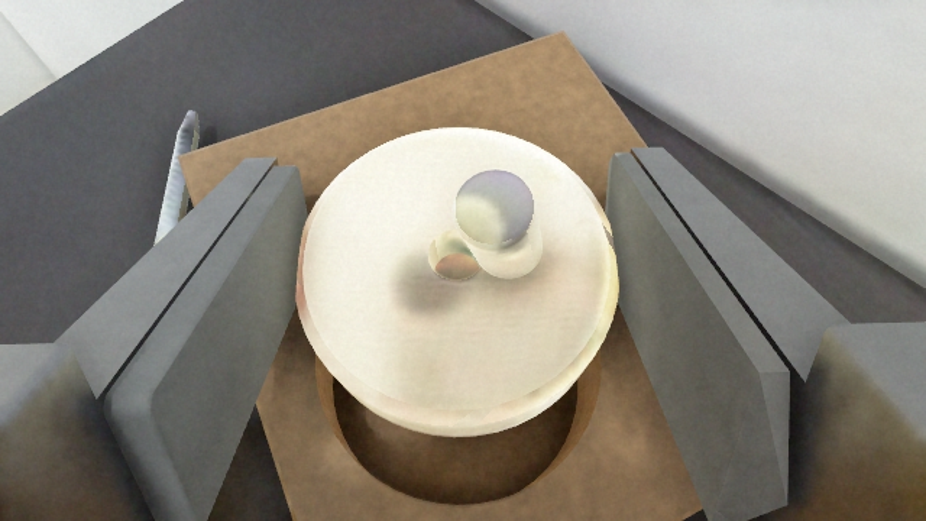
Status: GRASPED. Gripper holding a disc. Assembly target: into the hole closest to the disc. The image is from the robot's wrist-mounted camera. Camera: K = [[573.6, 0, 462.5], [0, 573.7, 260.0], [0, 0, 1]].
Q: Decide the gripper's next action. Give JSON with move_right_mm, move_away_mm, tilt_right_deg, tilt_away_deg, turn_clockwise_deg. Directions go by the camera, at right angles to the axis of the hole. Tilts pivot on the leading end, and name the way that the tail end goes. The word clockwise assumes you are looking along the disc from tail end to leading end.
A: {"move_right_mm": 1.1, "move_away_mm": -6.7, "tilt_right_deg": 3, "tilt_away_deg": 1, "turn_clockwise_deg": 0}
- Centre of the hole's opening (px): (459, 350)
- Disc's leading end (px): (458, 290)
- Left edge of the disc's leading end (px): (318, 278)
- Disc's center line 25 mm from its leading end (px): (453, 202)
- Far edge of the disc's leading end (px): (471, 170)
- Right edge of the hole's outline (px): (601, 365)
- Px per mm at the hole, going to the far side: 6.5
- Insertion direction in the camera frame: [-0.04, 0.43, 0.90]
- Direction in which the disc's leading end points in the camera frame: [0.01, 0.41, 0.91]
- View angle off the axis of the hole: 17 deg
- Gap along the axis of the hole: 7.0 mm
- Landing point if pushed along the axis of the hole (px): (456, 307)
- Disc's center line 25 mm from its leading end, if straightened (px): (466, 199)
